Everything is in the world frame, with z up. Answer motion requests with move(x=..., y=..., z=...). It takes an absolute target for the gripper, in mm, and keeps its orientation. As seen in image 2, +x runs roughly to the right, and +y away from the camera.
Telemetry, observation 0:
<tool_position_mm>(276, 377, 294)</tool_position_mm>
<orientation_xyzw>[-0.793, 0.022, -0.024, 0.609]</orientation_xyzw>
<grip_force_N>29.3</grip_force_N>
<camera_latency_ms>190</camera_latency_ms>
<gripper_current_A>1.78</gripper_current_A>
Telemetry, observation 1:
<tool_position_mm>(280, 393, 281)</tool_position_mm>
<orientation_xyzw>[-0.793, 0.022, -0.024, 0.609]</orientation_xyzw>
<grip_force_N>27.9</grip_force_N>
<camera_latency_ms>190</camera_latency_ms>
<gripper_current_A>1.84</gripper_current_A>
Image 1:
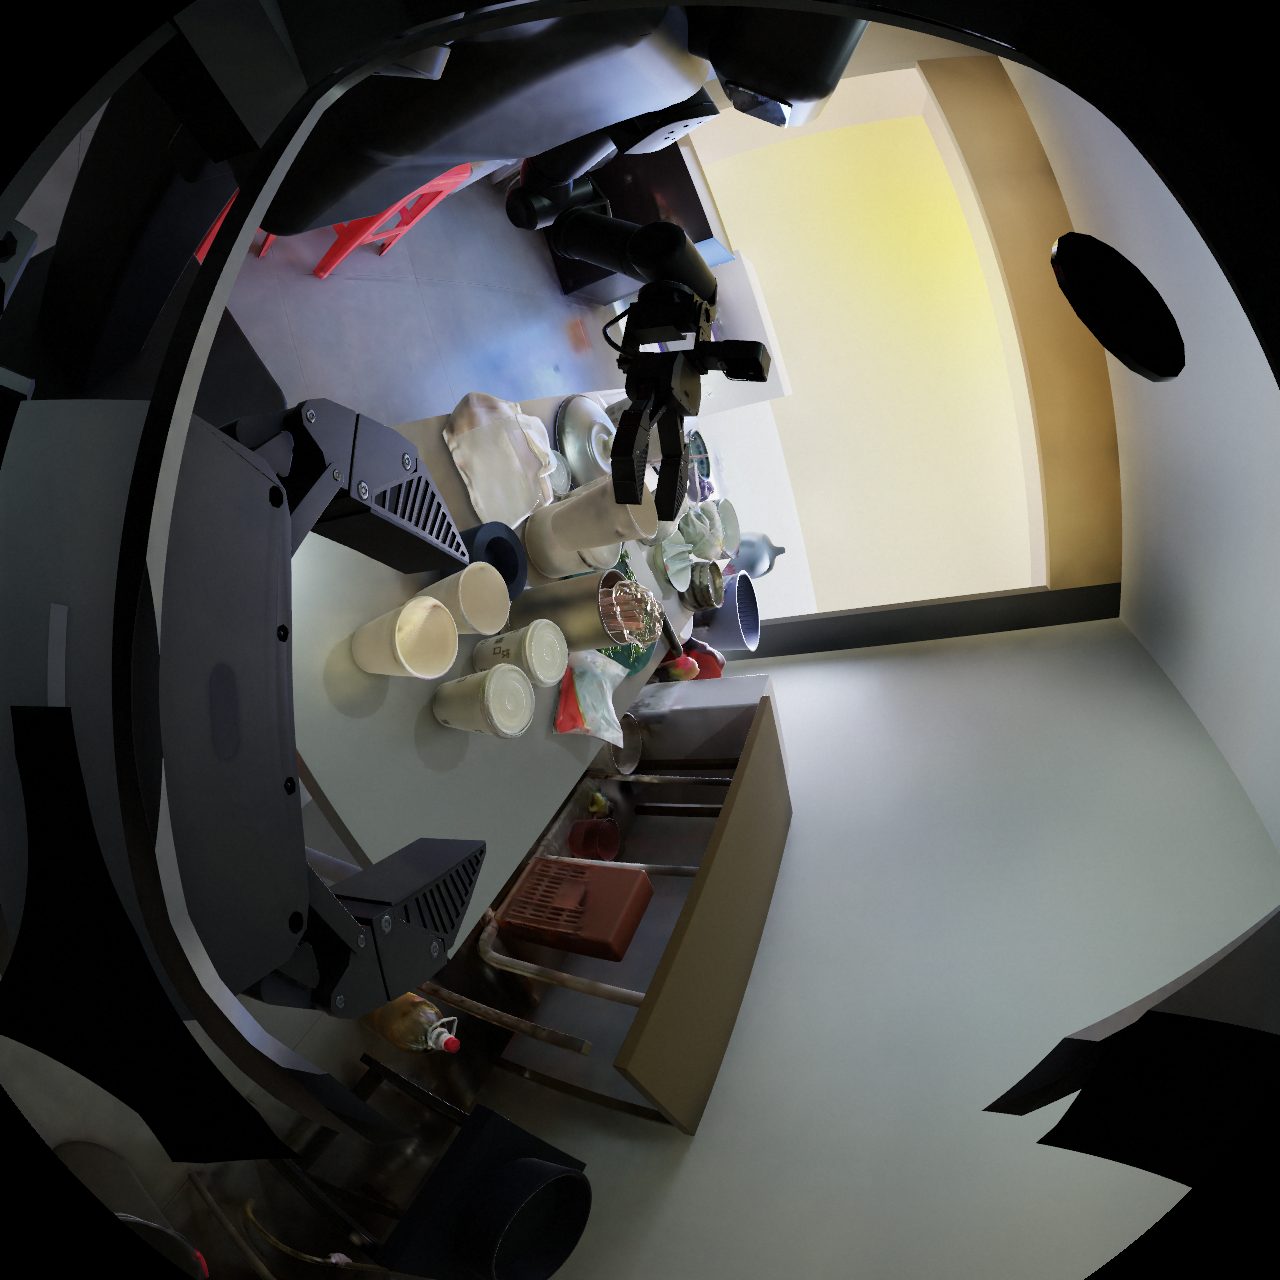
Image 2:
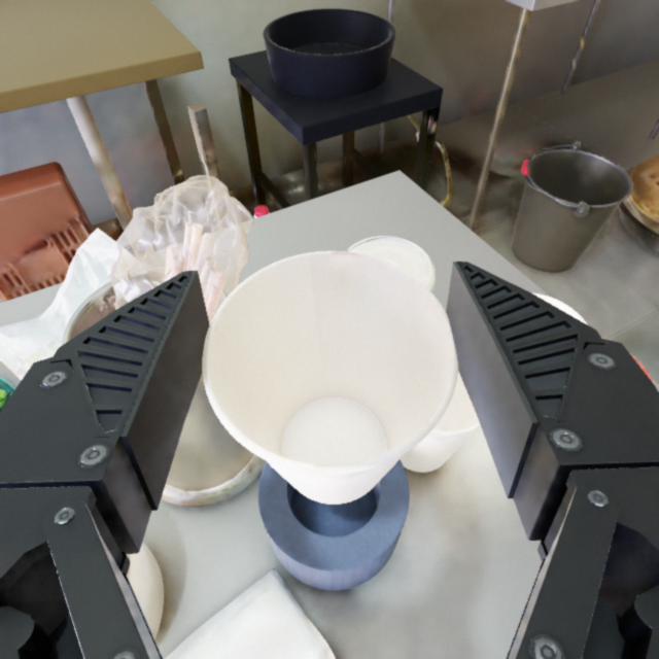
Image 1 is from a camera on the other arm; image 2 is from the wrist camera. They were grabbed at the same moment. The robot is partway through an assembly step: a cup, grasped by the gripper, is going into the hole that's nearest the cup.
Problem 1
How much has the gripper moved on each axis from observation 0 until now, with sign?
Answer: (4, 16, -13)

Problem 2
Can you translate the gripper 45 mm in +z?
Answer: move(x=280, y=393, z=326)
